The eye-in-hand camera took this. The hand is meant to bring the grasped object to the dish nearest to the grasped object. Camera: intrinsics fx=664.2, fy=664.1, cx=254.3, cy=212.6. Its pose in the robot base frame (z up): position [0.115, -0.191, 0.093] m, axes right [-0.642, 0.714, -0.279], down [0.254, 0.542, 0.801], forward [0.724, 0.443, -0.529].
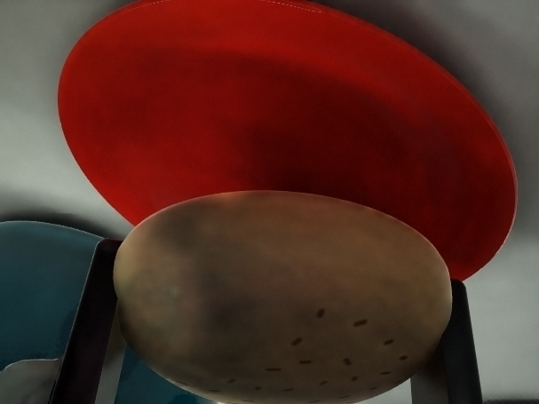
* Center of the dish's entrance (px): (268, 182)
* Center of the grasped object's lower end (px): (282, 276)
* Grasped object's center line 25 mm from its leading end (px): (275, 393)
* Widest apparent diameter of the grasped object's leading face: 322 px
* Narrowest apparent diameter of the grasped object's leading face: 153 px
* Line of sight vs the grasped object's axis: 62.0°
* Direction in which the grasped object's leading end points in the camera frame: [0.07, -0.83, 0.55]
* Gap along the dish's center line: 17.6 mm
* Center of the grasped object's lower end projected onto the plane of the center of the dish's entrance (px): (302, 209)
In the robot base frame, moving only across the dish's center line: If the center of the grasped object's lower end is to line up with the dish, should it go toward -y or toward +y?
-y
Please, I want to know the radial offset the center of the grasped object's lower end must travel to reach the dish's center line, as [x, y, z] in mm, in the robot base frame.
[0.0, -10.7, 0.0]
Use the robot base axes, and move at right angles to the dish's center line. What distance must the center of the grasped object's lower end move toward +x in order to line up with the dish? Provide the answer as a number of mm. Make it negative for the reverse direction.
0.0
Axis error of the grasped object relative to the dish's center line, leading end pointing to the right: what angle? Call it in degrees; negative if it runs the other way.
-12.1
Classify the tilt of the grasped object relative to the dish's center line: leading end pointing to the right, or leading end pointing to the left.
Left
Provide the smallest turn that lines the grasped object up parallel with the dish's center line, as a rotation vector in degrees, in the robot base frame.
[9, 8, 0]
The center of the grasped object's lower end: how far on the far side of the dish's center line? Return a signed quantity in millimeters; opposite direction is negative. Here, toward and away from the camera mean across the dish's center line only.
+5.9
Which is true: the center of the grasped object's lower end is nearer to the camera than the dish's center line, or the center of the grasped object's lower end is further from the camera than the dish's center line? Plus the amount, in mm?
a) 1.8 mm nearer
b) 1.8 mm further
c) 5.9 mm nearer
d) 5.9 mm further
d
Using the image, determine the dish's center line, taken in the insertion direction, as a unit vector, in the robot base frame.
[0.00, 0.00, -1.00]
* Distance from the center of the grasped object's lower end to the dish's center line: 10.7 mm
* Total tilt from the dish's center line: 12.2°
